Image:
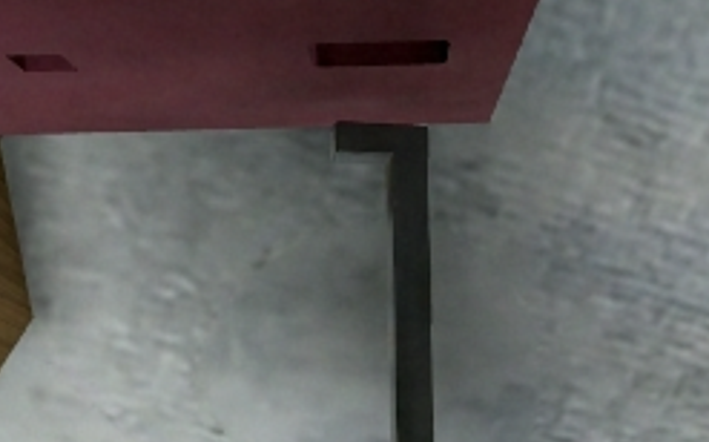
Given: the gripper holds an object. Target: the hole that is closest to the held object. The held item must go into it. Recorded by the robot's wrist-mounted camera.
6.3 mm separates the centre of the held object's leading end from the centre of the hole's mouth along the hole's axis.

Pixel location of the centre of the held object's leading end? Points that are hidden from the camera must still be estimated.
(379, 128)

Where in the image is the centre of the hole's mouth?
(378, 54)

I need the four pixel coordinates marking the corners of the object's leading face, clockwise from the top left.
(334, 119), (429, 124), (421, 136), (330, 131)

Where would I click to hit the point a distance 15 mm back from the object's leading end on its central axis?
(382, 295)

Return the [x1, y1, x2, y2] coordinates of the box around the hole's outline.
[306, 40, 450, 67]

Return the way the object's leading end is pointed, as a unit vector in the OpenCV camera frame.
[-0.02, -1.00, 0.00]

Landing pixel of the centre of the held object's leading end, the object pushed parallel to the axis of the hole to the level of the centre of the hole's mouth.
(377, 54)

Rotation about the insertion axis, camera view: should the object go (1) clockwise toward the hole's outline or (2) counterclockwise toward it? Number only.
2

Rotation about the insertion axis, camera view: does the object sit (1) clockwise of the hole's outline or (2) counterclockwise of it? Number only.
1

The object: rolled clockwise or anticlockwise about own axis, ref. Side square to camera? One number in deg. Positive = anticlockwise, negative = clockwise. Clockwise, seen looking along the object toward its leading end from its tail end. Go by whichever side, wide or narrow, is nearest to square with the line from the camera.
-11

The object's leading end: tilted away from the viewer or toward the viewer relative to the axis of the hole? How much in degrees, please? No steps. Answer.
7° away

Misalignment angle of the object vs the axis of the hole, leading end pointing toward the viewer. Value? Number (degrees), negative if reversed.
-7
